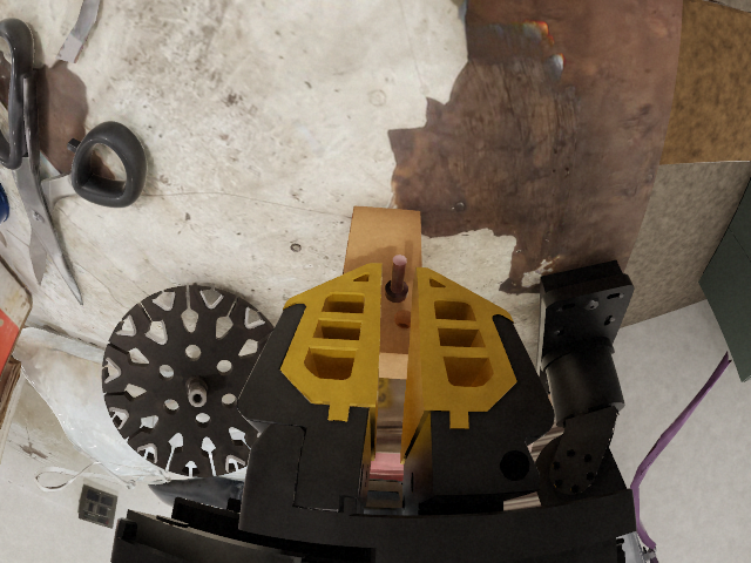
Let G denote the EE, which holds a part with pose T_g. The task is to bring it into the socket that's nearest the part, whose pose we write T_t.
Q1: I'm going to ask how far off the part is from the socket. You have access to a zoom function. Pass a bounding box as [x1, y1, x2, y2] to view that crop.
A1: [320, 240, 480, 400]
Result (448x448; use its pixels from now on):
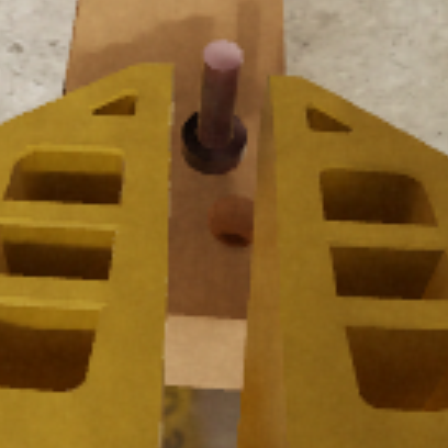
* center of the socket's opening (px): [236, 220]
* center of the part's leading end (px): [213, 148]
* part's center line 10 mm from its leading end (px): [217, 100]
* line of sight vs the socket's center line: 33.0 degrees
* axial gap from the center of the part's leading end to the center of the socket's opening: 26.7 mm
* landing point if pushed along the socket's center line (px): [196, 254]
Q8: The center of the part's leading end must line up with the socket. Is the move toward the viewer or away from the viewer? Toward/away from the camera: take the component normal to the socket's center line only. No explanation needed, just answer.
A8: away
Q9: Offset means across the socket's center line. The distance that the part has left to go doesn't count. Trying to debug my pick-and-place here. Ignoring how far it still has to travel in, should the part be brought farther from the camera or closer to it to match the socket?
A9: Farther
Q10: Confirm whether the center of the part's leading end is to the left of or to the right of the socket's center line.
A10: left
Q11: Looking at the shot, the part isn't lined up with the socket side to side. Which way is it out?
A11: Left
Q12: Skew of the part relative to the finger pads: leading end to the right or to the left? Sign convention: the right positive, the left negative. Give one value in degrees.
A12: +0.7
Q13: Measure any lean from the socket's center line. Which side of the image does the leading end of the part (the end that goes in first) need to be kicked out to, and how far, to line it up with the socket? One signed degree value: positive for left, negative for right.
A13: 2.4°
